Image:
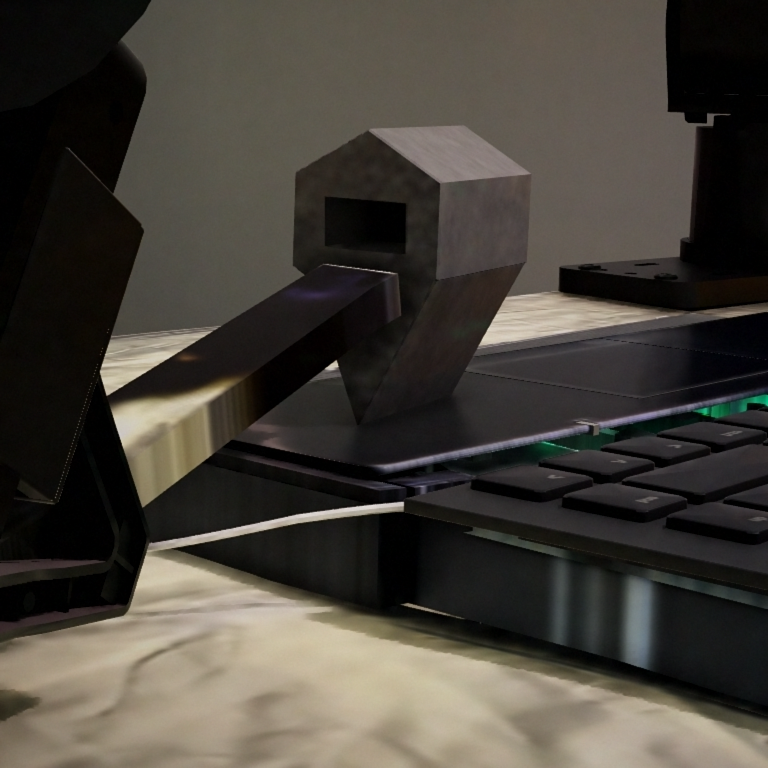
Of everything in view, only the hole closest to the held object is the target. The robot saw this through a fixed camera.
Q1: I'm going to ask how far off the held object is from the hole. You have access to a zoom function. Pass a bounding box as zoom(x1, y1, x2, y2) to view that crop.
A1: zoom(200, 140, 490, 430)
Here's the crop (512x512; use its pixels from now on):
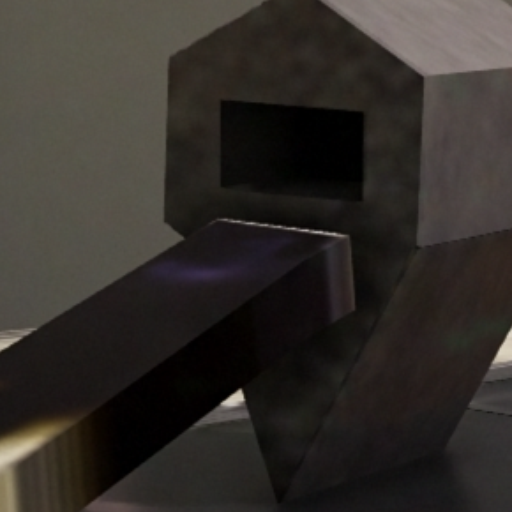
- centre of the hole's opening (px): x=290, y=150
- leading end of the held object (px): x=287, y=262
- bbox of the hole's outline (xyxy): [217, 99, 365, 202]
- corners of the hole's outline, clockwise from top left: x=220, y=99, x=365, y=111, x=362, y=202, x=217, y=189
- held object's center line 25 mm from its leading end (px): x=183, y=331
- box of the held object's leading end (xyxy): [217, 218, 359, 306]
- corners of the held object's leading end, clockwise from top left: x=217, y=218, x=356, y=232, x=359, y=306, x=220, y=291
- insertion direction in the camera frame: [0.45, -0.14, 0.88]
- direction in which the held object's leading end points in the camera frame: [0.42, -0.33, 0.85]
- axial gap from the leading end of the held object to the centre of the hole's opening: 7.5 mm
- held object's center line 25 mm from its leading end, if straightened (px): x=175, y=284
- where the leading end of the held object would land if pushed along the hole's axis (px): x=318, y=256
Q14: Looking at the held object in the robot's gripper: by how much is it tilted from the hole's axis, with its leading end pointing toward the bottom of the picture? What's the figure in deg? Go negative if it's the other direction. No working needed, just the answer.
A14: -11
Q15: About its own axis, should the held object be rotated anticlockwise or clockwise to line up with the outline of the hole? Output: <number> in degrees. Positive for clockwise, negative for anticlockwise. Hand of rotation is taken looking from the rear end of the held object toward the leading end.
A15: -1
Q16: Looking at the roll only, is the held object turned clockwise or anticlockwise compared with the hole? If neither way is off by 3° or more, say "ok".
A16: ok
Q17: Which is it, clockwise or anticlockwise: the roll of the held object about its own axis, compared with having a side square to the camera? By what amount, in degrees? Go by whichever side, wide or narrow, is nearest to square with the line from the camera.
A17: 35° clockwise
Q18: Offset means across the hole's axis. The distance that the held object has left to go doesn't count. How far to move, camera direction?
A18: 1.3 mm away from the camera.
